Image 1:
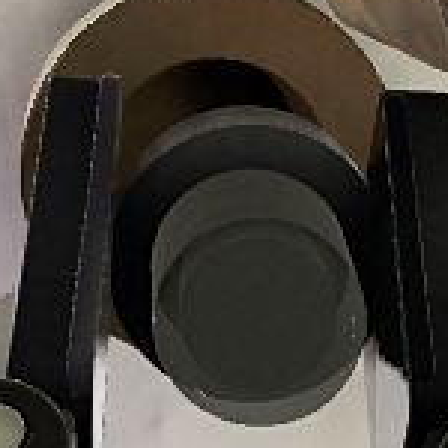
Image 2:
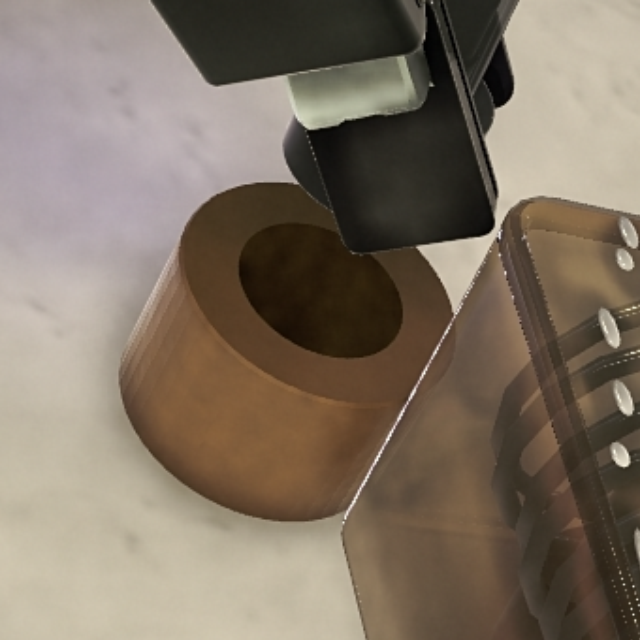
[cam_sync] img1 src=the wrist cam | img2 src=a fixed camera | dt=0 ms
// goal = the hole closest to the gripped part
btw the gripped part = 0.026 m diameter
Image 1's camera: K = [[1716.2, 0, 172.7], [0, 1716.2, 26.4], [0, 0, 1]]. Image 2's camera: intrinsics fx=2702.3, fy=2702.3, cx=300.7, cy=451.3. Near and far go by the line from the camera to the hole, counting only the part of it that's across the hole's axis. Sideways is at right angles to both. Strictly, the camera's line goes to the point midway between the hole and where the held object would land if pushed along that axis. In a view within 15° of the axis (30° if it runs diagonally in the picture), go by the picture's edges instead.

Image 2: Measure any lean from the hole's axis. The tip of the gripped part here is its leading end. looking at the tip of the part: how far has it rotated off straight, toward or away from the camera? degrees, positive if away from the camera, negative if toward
-5°
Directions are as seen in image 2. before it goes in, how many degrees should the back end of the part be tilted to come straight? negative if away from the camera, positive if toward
+5°
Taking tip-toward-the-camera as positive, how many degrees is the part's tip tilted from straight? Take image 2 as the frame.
5 degrees
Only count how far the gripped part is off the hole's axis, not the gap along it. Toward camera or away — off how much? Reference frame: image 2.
1.3 mm toward the camera.
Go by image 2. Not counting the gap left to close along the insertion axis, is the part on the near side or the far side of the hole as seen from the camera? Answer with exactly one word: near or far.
near
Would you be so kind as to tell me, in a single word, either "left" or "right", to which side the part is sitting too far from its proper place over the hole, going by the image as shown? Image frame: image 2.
left
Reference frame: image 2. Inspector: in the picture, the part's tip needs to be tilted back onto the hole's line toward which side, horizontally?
Left
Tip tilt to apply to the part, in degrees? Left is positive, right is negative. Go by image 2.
+3°
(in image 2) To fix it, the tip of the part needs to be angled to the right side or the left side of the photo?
It needs to be angled to the left side.
